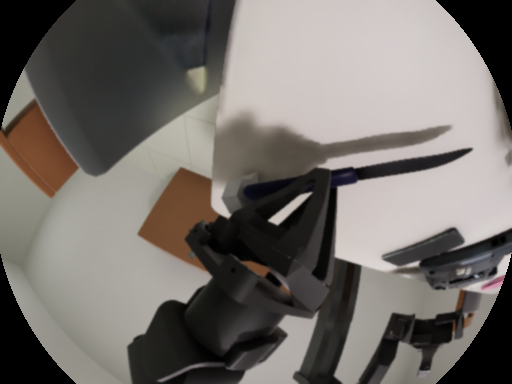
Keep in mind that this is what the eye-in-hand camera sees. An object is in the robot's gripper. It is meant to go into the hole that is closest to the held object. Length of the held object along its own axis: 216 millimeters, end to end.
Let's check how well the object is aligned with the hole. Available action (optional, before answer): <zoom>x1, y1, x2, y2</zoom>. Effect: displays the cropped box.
<zoom>200, 150, 300, 250</zoom>
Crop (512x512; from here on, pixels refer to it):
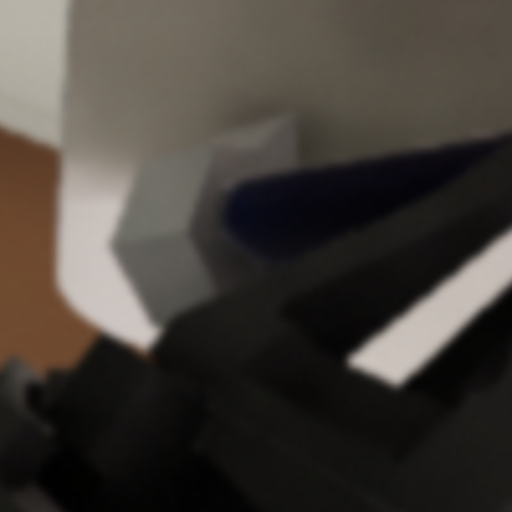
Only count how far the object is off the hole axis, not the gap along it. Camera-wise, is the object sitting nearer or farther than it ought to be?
nearer
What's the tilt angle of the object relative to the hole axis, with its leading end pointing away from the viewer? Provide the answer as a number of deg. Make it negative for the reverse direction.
-3.8
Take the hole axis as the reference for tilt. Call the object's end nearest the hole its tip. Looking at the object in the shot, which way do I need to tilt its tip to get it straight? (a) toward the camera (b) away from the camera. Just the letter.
b
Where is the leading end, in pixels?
(239, 232)
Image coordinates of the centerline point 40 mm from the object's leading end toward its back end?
(405, 200)
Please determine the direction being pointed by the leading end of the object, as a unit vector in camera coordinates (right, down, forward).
[-0.78, 0.15, 0.60]
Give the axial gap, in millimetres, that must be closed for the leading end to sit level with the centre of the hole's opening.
1.2 mm
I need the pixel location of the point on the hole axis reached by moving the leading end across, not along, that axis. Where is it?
(263, 230)
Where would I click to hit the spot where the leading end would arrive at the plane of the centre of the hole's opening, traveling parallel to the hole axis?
(235, 232)
